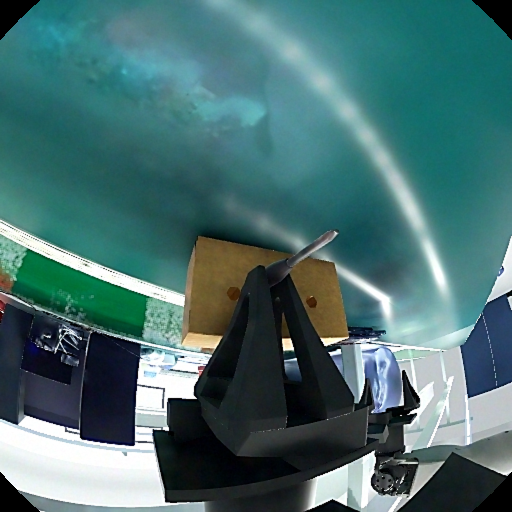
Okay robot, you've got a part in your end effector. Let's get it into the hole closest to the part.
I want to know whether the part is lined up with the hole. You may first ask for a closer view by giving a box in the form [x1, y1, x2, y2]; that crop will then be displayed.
[180, 250, 280, 350]
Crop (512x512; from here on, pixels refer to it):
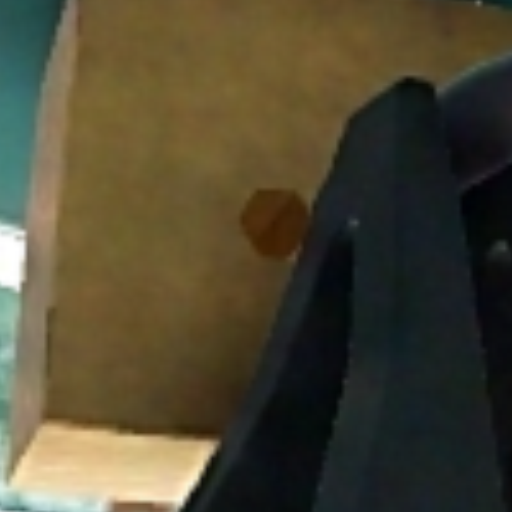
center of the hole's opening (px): (278, 223)
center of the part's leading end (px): (342, 212)
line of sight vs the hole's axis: 28 degrees
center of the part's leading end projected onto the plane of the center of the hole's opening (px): (321, 235)
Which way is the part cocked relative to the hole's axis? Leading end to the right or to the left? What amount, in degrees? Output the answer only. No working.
left, 2 degrees
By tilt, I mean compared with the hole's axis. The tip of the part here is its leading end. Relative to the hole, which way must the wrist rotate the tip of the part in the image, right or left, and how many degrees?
Right, 2 degrees
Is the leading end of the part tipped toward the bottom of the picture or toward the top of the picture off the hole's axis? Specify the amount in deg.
up, 7 degrees
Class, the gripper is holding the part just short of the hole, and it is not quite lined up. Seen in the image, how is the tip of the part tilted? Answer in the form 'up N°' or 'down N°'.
up 7°
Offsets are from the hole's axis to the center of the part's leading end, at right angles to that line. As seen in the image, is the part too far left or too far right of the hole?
Too far right
